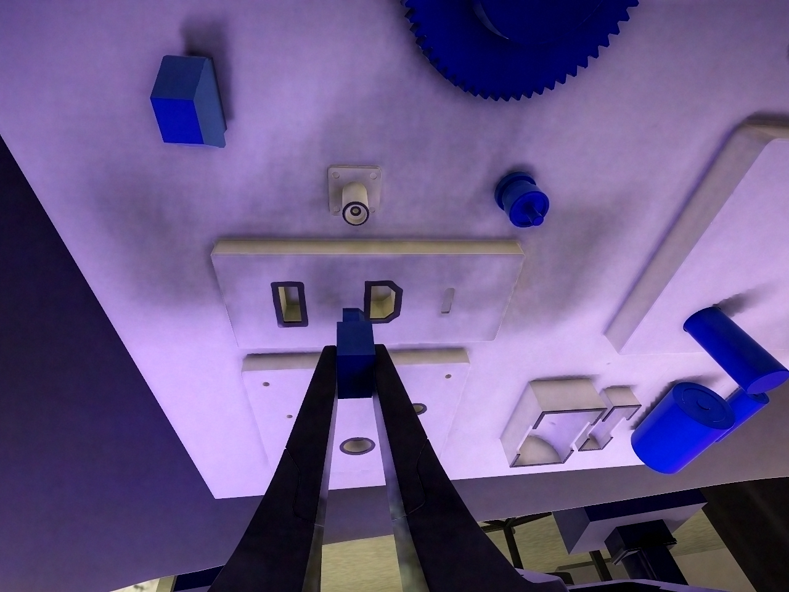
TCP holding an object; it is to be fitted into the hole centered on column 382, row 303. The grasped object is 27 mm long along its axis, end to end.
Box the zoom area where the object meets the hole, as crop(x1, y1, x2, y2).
crop(280, 240, 450, 410)
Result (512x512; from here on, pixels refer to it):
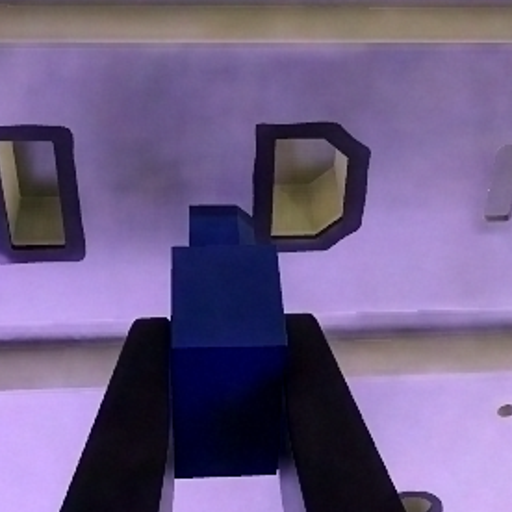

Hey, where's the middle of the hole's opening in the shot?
[309, 190]

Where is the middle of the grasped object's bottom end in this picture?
[219, 255]

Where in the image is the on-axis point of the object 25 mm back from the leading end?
[226, 403]

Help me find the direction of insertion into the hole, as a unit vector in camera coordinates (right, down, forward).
[-0.11, -0.65, 0.75]

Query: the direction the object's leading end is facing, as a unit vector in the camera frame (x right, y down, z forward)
[-0.12, -0.59, 0.80]

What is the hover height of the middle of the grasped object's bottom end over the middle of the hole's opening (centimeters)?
1.2 cm

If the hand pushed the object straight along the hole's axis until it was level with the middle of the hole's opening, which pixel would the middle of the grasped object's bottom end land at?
[217, 194]

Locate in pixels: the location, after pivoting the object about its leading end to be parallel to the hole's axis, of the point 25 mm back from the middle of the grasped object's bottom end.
[225, 415]

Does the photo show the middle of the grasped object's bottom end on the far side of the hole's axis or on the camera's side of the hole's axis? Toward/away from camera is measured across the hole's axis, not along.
Camera's side

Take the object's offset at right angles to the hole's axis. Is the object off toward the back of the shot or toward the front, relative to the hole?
Toward the front

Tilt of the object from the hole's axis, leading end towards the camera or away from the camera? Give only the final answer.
Away

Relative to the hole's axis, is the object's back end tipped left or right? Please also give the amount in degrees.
Right, 1°

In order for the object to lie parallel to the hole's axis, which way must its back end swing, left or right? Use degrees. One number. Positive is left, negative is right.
1

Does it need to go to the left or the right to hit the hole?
right
